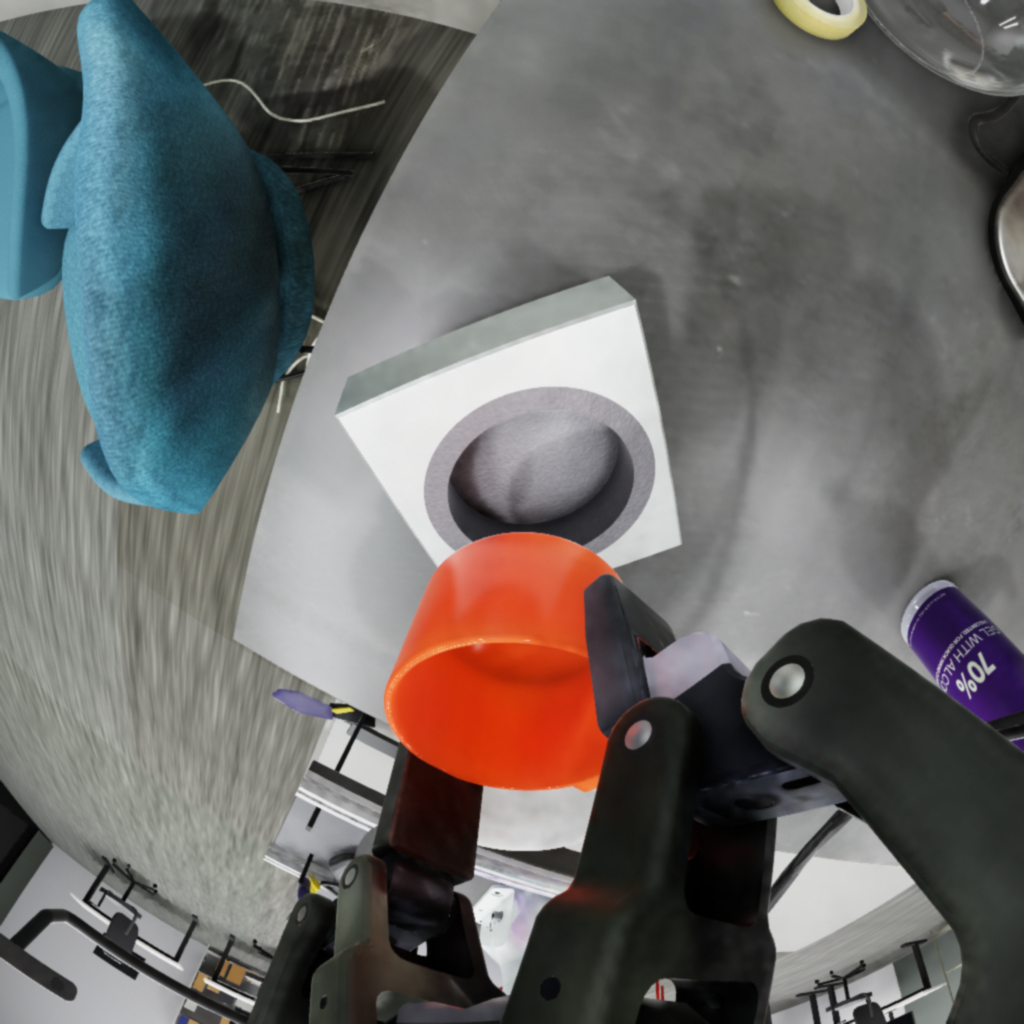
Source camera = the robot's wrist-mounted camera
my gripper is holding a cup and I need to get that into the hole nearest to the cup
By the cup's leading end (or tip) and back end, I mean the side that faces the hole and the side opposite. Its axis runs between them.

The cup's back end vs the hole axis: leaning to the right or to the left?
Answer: Left

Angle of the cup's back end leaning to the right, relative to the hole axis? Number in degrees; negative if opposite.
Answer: -9.2

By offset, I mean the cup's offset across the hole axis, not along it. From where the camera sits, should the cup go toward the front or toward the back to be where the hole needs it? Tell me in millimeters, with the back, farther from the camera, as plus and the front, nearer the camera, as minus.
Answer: -4.2 mm

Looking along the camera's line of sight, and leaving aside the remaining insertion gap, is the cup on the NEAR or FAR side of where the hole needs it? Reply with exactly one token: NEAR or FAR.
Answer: FAR

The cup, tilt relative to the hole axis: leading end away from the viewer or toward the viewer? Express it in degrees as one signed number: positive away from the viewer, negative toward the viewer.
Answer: 12.6

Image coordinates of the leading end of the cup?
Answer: (527,612)

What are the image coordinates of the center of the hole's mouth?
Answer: (543,492)

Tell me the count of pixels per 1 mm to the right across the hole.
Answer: 3.4

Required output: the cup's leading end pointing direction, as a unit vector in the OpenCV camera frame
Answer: [0.08, -0.51, 0.86]

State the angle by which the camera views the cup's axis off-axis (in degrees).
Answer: 42.4

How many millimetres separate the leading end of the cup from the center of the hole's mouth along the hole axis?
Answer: 38.4 mm

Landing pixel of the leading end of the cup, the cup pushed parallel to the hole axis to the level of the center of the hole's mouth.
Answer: (509,510)

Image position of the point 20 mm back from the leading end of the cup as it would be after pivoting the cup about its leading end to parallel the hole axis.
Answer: (539,682)
